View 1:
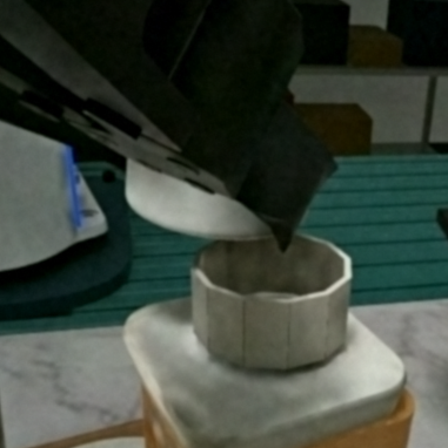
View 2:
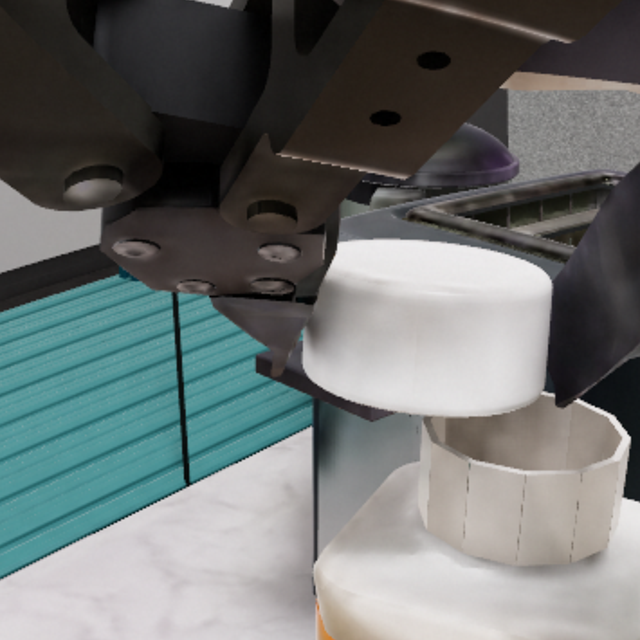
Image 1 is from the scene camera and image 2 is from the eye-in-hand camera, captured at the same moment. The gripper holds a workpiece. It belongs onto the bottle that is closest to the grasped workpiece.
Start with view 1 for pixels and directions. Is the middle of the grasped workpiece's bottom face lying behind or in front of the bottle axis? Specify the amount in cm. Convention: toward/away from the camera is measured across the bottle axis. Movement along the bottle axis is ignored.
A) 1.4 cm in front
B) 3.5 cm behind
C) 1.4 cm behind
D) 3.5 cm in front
C
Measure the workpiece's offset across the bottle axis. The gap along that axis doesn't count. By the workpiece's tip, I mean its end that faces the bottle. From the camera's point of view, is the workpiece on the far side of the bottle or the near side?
The far side
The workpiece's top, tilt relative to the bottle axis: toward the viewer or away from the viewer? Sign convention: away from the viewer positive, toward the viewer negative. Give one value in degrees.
1
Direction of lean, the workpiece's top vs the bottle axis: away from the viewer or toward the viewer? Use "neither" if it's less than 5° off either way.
neither
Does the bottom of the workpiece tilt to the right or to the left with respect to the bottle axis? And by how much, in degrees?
5° left
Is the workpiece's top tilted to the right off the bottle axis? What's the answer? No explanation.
yes
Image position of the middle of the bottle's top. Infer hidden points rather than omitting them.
x=272, y=263
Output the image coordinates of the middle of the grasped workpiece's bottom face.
x=218, y=205
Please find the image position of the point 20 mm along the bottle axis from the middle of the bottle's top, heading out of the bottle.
x=275, y=180
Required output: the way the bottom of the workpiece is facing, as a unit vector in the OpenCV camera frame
[-0.16, 0.87, 0.47]
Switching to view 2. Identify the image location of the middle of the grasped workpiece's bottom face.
x=423, y=378
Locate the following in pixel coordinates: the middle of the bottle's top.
x=526, y=428
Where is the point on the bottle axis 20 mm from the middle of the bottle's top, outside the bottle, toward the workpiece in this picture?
x=535, y=320
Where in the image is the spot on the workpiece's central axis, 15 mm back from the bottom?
x=430, y=294
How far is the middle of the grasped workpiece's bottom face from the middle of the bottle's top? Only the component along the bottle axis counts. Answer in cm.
0.8 cm
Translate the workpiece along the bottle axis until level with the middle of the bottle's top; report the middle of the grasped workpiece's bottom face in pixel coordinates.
x=421, y=421
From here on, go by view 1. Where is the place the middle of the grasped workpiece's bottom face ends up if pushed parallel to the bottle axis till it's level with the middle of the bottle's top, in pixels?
x=219, y=236
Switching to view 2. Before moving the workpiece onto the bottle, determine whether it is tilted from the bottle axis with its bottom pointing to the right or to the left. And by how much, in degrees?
3° left
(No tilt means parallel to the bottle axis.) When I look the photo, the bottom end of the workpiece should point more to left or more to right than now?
right
